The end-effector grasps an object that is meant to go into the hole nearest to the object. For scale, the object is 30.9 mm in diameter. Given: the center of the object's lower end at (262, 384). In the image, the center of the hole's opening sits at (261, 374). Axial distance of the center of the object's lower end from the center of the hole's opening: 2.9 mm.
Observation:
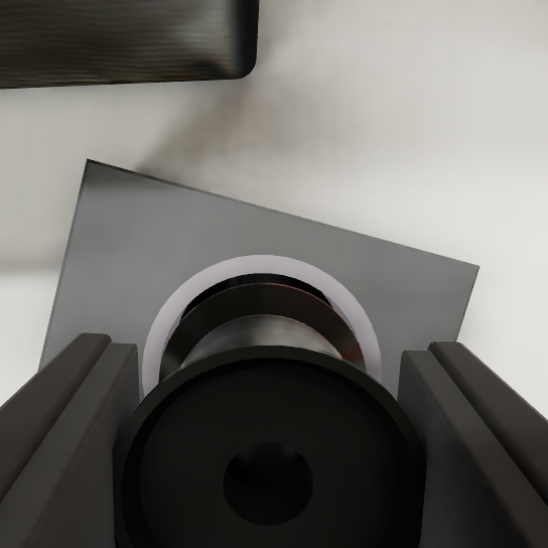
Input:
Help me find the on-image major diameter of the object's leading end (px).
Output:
206 px
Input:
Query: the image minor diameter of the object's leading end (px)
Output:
195 px
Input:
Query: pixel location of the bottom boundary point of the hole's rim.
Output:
(261, 472)
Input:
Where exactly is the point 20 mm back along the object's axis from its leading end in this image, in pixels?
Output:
(265, 439)
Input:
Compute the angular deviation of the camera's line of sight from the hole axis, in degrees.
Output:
13°
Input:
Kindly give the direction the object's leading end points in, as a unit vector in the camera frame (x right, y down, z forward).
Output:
[0.00, -0.21, 0.98]
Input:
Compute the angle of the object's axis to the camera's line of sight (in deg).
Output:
19°
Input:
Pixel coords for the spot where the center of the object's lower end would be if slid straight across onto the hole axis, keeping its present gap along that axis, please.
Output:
(262, 379)
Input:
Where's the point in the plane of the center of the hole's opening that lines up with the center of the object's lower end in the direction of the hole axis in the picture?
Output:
(262, 379)
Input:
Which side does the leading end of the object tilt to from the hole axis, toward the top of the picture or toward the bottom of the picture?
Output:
Up
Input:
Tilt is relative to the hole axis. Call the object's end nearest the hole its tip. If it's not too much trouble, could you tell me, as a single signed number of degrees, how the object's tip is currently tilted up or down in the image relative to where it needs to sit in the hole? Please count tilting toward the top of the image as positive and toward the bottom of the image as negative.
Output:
+5°
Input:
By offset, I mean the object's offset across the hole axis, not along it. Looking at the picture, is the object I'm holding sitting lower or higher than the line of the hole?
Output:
lower
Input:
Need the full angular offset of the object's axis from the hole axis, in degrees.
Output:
5°
